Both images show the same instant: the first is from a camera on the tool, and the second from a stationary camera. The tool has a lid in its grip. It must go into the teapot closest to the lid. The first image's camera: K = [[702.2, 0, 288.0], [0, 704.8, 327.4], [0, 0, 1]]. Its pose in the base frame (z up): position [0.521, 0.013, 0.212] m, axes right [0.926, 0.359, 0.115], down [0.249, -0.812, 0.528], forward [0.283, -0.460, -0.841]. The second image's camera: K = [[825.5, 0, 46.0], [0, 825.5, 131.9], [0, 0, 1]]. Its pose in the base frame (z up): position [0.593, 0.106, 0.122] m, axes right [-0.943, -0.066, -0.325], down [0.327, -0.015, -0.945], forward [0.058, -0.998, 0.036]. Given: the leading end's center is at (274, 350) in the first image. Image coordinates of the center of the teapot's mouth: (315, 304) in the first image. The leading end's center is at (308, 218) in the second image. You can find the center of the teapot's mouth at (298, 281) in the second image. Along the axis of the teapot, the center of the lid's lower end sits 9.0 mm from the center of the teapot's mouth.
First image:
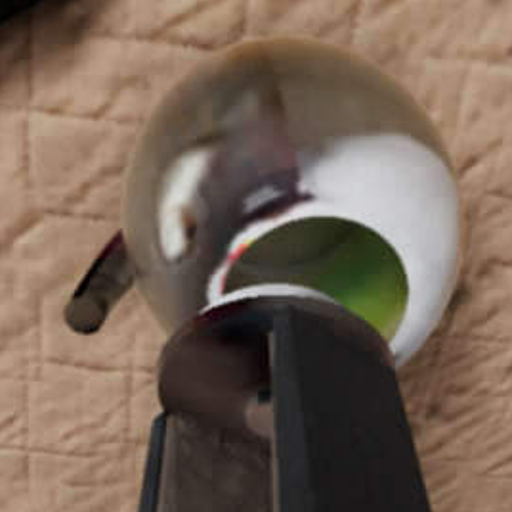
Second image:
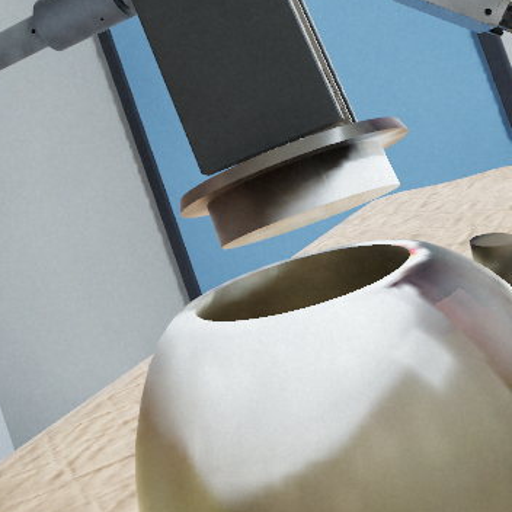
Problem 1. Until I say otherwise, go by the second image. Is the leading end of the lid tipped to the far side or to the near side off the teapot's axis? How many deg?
near side, 13°
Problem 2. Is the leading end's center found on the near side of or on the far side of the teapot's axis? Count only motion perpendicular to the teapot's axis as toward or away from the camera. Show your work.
The second image: leading end at (308, 218), teapot at (298, 281)
The first image: leading end at (274, 350), teapot at (315, 304)
Let g be the gap along the axis, d the offset away from the second image's camera, and s the offset to the right in the second image
s ≈ 5.6 mm
In the second image it looks 10.8 mm out along the axis: 0.98 g + 0.22 d = 10.8
In the first image it looks -10.5 mm across the axis (right is positive): -0.73 d - 0.68 s = -10.5
Solving: g = 9.0 mm, d = 9.2 mm
Answer: far side
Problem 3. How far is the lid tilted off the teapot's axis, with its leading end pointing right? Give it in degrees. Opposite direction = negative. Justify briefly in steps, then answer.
Leading end at (308, 218)
10 mm back along its center line: (288, 170)
If it were straight, that would be at (291, 168)
The difference has a component of 2.8 px left
At about 5.31 px/mm, that's 2.8 / 5.31 = 0.5 mm
Its back end leans asin(0.5 / 10) = 3° that way, so its leading end points right
Answer: 3
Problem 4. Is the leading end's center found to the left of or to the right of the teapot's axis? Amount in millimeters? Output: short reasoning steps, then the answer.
Leading end at (308, 218), teapot at (298, 281)
Gap along the axis ≈ 9.0 mm
Pushed straight in, it lands at (324, 262)
Its miss has a component of 30.9 px right
Scale that way ≈ 5.49 px/mm
Offset = 30.9 / 5.49 = 5.6 mm
Answer: right, 5.6 mm
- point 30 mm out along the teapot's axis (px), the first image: (341, 391)
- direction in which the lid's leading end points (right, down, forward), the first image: [-0.04, -0.71, 0.71]
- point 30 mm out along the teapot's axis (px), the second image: (243, 126)
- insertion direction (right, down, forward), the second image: [0.33, 0.95, -0.04]
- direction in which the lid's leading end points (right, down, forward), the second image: [0.31, 0.91, -0.27]
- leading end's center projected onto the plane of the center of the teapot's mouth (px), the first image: (270, 326)
